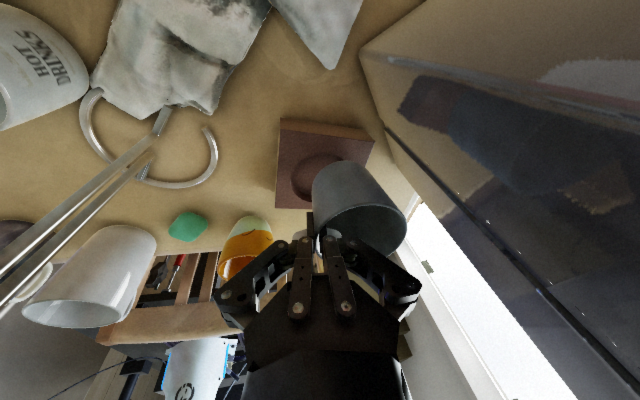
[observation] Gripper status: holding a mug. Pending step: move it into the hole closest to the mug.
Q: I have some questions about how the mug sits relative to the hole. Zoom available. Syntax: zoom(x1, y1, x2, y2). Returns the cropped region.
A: zoom(210, 100, 400, 290)
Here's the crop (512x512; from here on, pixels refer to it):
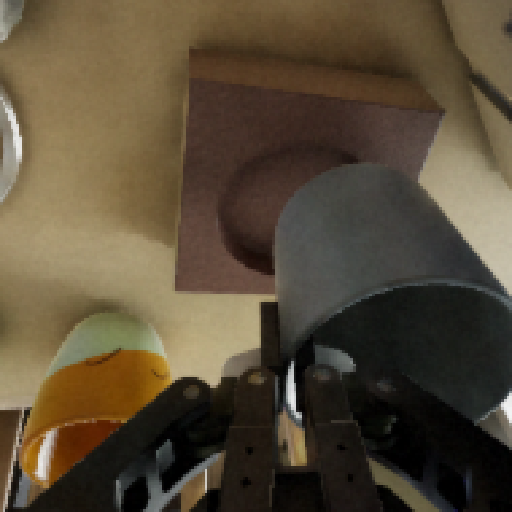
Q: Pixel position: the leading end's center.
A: (354, 236)
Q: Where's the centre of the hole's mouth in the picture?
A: (298, 216)
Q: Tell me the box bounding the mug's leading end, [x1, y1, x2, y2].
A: [274, 162, 434, 297]
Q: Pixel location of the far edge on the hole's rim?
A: (320, 271)
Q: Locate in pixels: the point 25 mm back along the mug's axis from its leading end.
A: (366, 267)
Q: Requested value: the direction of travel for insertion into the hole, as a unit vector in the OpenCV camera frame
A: [-0.17, -0.65, 0.74]
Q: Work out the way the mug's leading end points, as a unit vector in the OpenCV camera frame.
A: [-0.11, -0.60, 0.79]
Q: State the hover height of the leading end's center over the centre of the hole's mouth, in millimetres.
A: 29.0
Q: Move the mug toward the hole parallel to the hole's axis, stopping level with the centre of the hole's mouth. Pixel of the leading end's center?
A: (340, 202)
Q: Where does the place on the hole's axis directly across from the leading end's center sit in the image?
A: (308, 250)
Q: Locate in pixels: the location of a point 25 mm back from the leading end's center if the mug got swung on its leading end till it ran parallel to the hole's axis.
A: (369, 270)
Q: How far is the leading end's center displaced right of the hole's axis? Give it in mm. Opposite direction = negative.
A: 23.3
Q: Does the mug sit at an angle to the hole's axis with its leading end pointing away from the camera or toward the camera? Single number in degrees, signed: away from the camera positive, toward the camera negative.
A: 5
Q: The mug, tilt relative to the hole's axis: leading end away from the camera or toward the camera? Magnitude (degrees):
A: 5° away
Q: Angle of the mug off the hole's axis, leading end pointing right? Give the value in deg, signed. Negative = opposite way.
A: 2
